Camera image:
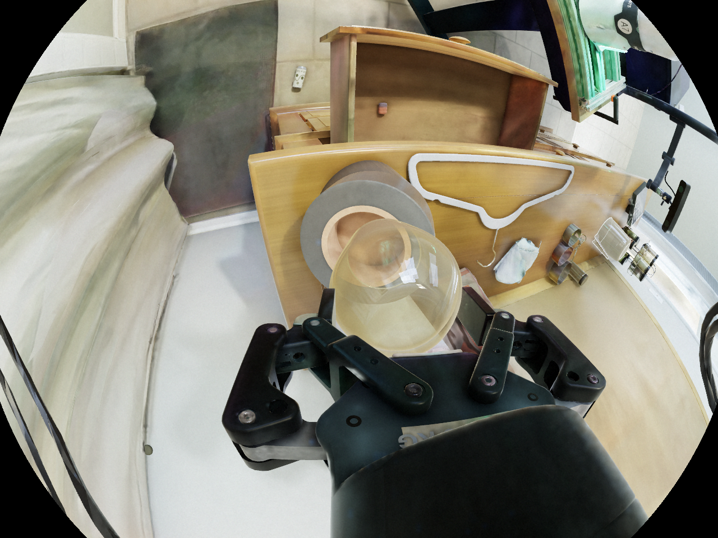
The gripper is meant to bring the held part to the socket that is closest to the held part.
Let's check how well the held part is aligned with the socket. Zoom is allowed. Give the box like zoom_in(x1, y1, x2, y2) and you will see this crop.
zoom_in(280, 120, 540, 380)
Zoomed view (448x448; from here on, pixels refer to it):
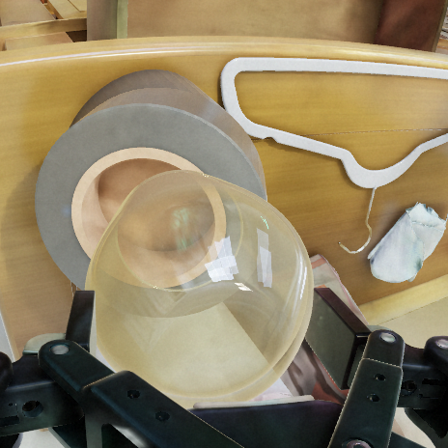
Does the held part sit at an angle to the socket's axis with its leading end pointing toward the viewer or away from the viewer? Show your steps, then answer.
Leading end at [179, 233]
50 mm back along its center line: [193, 274]
If it were straight, that would be at [164, 287]
The difference has a component of 19.5 px toward the viewer
At about 1.9 px/mm, that's 19.5 / 1.9 = 10.3 mm
Its tail end leans asin(10.3 / 50) = 12° that way, so its leading end points away from the viewer
Final answer: away
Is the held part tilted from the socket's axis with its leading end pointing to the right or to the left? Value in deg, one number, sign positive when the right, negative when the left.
-11
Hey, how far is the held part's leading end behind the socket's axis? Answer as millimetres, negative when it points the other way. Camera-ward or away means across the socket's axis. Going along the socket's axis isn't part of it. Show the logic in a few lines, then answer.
Leading end at [179, 233], socket at [146, 223]
Gap along the axis ≈ 34.7 mm
Pushed straight in, it lands at [187, 205]
Its miss has a component of 30.0 px toward the viewer
Scale that way ≈ 1.46 px/mm
Offset = 30.0 / 1.46 = 20.5 mm
Final answer: -20.5
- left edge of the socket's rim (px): [82, 201]
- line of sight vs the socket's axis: 29 degrees
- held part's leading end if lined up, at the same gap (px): [134, 251]
